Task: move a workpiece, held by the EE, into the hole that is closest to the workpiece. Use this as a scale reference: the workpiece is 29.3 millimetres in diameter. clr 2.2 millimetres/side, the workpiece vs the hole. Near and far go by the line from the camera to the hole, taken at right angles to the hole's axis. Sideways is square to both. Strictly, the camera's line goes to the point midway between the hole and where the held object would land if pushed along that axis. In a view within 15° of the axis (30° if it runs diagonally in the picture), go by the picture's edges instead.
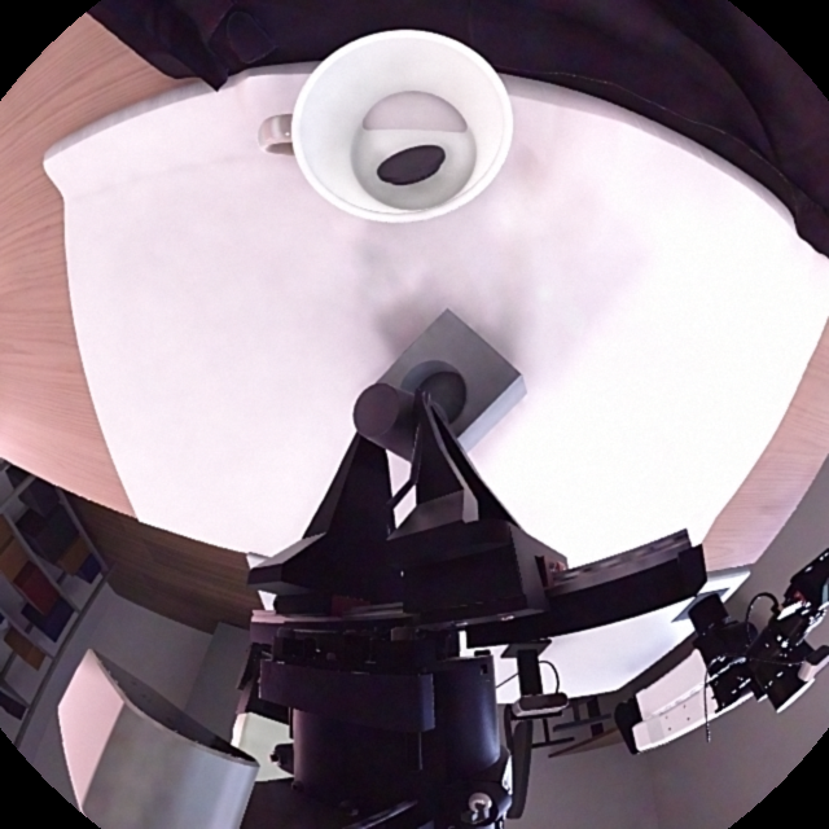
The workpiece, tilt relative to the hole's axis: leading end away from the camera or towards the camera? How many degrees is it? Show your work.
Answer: If it were straight, the workpiece would be seen about 21° from end-on
It's seen about 32° from end-on
Its rear end leans 32 - 21 = 11° away from the camera, so its leading end points towards the camera
So: Towards, 11°
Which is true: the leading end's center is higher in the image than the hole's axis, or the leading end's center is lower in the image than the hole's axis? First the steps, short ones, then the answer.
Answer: Leading end at [419, 430], hole at [431, 394]
Gap along the axis ≈ 5.7 mm
Pushed straight in, it lands at [423, 432]
Its miss has a component of 37.3 px down in the image
Scale that way ≈ 2.14 px/mm
Offset = 37.3 / 2.14 = 17.4 mm
So: Lower
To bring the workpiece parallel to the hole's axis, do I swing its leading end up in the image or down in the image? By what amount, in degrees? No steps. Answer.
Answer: Up, 3°
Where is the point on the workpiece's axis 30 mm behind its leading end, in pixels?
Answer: [381, 413]
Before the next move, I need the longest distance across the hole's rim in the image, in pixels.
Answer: 72 px
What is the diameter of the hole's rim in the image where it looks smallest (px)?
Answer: 66 px
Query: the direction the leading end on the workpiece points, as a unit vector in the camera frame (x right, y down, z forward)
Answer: [0.49, 0.26, 0.83]
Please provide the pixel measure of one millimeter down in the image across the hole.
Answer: 2.1
